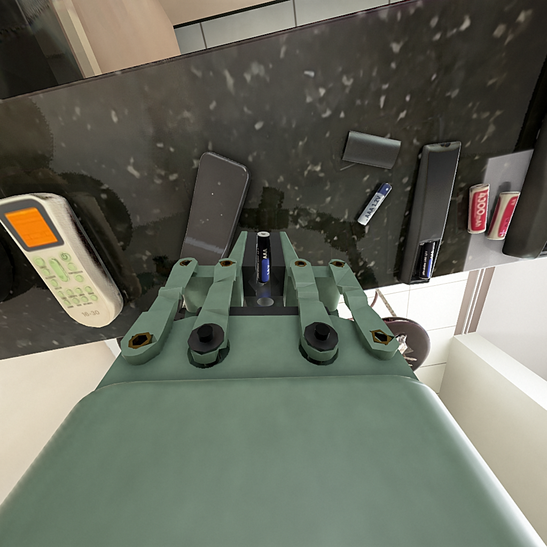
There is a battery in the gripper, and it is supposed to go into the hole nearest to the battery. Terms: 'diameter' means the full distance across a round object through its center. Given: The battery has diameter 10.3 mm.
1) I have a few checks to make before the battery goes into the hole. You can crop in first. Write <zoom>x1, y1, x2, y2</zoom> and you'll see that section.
<zoom>230, 200, 330, 300</zoom>
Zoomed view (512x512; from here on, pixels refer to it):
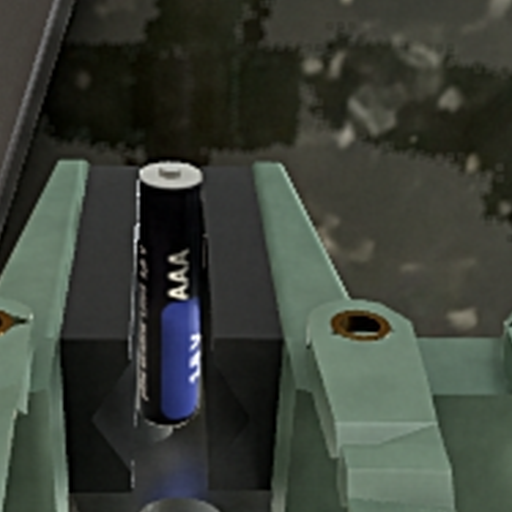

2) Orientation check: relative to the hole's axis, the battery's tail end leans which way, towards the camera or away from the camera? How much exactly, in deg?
towards, 10 degrees

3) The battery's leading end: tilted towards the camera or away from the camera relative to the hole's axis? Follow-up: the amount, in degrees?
away, 10 degrees

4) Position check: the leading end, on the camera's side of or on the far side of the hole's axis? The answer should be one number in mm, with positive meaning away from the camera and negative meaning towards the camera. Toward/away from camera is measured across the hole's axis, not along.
0.0

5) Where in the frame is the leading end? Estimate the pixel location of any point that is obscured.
(168, 412)

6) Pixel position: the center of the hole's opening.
(136, 427)

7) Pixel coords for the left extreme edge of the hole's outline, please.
(100, 426)

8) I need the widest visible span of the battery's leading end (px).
60 px

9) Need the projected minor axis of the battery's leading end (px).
35 px

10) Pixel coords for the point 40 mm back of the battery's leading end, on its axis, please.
(170, 194)

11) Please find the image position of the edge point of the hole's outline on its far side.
(137, 411)

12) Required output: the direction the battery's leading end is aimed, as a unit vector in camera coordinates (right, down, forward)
[-0.04, 0.83, 0.56]

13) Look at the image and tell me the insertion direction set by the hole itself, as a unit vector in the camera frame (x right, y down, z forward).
[-0.05, 0.91, 0.41]

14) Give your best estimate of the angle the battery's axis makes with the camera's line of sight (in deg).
54 degrees

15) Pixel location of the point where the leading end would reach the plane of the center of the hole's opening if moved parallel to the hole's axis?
(167, 427)

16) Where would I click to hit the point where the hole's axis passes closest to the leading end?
(137, 411)

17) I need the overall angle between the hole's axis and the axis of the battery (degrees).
10 degrees
